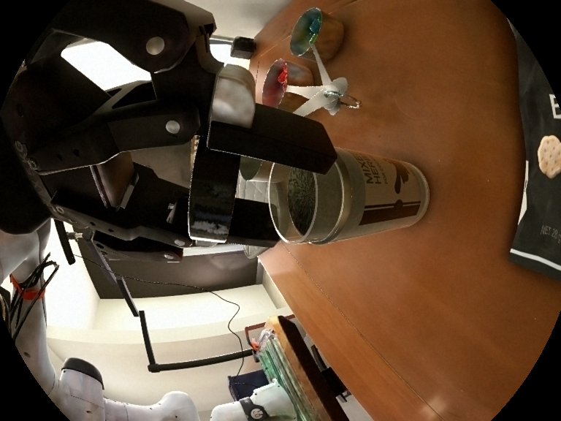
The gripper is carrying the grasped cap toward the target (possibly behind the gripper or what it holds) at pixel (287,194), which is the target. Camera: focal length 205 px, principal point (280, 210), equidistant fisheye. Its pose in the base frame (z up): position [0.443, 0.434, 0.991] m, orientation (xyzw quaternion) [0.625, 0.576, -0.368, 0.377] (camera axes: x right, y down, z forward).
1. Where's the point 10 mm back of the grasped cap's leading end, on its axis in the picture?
(204, 177)
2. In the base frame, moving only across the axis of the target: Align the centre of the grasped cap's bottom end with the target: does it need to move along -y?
No
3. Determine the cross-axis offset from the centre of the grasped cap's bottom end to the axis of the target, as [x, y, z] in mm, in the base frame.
[5.5, 1.5, 0.0]
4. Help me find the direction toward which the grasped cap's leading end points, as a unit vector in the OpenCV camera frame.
[0.94, 0.11, 0.33]
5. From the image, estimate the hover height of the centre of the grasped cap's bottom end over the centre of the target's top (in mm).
23 mm
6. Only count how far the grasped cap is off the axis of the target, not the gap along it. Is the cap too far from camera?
Yes
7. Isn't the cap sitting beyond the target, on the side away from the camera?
Yes
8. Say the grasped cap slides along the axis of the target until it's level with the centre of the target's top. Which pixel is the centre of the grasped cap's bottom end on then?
(285, 181)
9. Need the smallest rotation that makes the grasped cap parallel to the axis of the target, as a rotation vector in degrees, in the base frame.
[-6, 10, 0]
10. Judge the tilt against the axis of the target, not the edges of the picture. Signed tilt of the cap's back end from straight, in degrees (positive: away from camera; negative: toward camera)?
+8°
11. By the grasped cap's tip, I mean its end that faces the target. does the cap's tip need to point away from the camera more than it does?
yes
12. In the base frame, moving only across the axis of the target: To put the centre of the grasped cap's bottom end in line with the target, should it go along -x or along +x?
+x
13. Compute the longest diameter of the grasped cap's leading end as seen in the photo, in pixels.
123 px
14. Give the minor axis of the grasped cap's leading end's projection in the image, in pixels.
11 px
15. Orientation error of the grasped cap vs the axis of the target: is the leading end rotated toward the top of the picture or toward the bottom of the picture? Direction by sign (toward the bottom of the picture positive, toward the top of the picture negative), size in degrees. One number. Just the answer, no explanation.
9
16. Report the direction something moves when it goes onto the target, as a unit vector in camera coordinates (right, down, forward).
[0.89, -0.05, 0.44]
